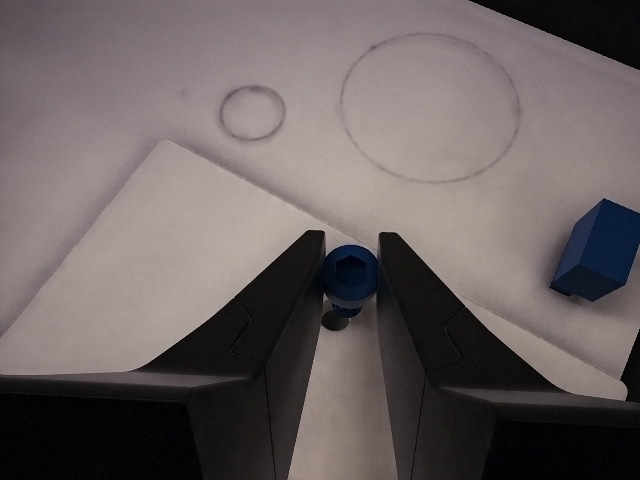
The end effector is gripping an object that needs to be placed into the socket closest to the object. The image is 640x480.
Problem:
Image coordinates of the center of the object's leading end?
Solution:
[347, 302]
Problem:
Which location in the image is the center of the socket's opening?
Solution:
[334, 314]
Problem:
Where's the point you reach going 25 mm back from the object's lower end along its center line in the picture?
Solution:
[350, 275]
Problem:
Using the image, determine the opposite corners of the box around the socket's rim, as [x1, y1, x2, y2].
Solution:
[318, 298, 351, 330]
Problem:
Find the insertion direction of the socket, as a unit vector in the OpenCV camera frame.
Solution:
[0.02, 0.36, 0.93]
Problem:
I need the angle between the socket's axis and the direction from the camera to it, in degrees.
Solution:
13 deg
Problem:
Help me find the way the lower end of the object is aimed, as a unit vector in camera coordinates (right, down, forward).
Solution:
[0.02, 0.35, 0.93]
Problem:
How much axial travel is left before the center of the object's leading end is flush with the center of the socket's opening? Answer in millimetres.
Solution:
Can't tell exactly from nearly end-on: roughly 3 to 18 mm. A look from the side would help.
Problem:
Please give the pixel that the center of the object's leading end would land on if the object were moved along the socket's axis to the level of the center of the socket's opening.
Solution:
[346, 307]
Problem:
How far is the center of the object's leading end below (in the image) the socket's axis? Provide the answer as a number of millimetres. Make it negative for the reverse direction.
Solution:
-1.9
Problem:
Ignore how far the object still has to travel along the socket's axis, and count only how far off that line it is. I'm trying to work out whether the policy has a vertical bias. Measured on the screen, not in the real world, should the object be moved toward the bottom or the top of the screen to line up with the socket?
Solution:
Bottom
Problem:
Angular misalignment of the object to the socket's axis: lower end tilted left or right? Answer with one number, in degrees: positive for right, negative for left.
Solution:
0
